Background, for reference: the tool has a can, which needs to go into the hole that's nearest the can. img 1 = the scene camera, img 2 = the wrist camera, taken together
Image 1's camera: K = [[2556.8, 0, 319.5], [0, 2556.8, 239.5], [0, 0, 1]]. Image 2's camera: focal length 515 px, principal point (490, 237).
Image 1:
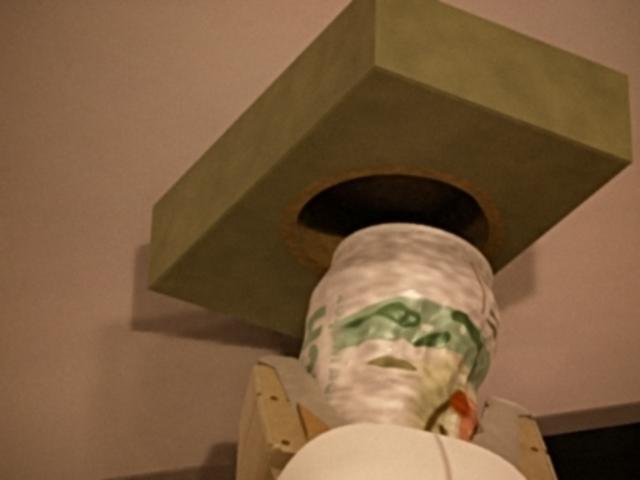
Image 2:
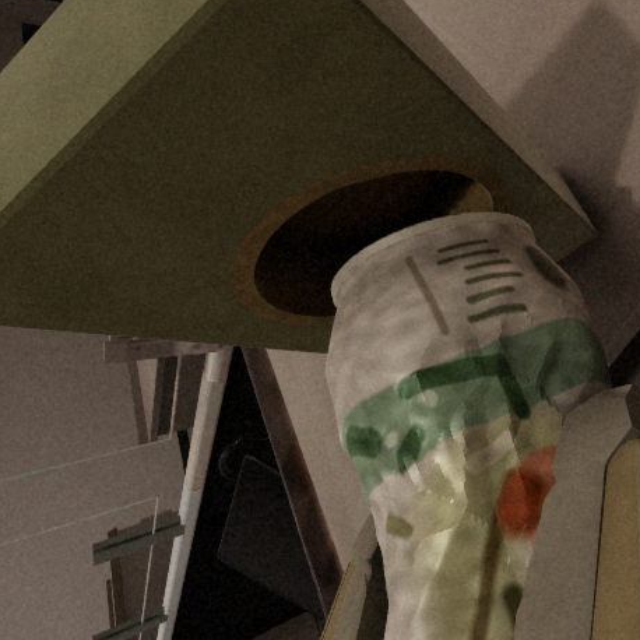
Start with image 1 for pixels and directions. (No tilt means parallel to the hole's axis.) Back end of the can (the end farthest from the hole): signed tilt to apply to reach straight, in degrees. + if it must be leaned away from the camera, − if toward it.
2.7°
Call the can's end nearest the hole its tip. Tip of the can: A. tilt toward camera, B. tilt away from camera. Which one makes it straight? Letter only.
A
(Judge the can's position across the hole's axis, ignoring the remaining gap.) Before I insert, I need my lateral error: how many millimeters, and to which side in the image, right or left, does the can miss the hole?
6.5 mm, right
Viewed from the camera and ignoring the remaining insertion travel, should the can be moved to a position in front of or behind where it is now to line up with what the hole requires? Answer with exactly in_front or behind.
in_front
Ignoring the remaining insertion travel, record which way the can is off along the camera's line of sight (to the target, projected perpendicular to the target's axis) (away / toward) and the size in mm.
Away, 9.1 mm
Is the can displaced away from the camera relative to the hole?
Yes
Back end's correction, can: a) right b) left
a
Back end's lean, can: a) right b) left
b
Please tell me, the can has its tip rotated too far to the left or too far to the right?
Too far to the right.
